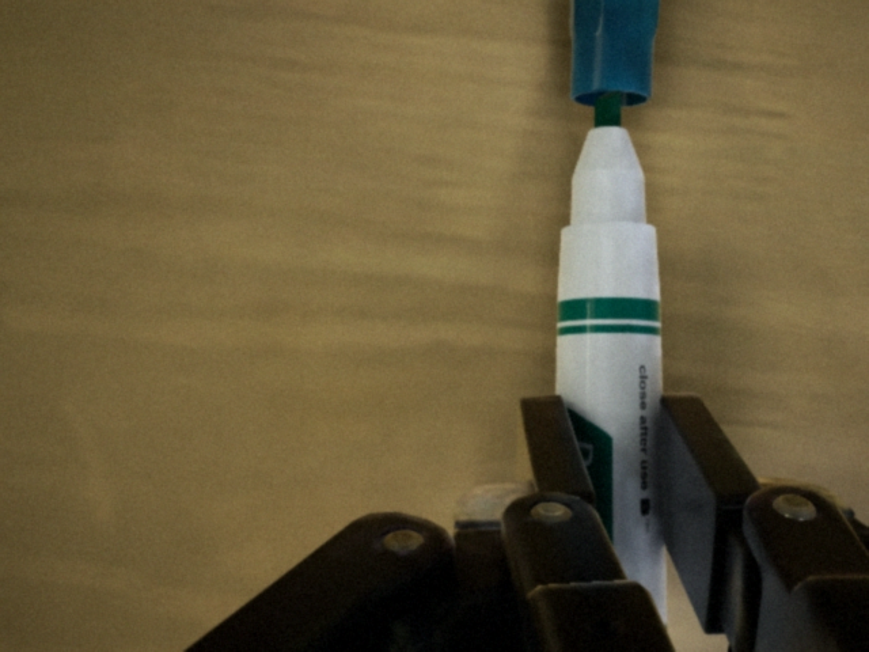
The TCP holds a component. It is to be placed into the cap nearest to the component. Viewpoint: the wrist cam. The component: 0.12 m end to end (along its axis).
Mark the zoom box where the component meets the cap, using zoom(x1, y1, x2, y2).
zoom(510, 40, 720, 250)
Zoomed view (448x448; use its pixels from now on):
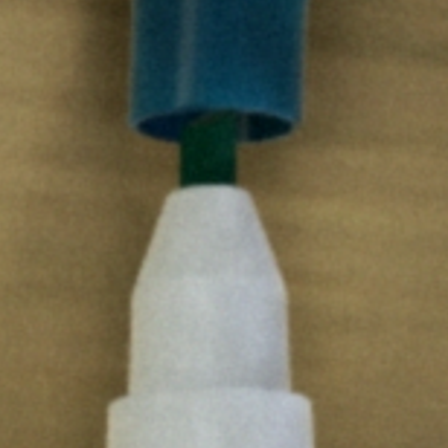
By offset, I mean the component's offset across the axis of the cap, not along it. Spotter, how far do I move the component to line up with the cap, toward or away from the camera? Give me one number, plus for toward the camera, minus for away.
-10 mm
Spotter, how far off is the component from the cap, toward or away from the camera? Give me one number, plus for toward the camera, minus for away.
+10 mm
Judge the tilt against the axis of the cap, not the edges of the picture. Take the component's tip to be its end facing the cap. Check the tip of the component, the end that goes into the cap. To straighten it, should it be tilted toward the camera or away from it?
Toward the camera
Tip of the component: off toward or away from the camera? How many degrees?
Away, 5°
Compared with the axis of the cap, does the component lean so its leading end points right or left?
Left
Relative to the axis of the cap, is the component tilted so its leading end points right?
No
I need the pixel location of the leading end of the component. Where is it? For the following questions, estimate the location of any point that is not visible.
[212, 106]
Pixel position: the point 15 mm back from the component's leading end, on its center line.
[213, 289]
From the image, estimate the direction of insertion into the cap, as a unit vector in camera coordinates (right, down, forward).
[0.04, -1.00, 0.00]
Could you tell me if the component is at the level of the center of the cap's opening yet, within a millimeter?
Yes
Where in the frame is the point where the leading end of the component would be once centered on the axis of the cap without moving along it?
[214, 133]
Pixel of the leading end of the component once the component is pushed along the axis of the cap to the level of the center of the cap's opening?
[213, 99]
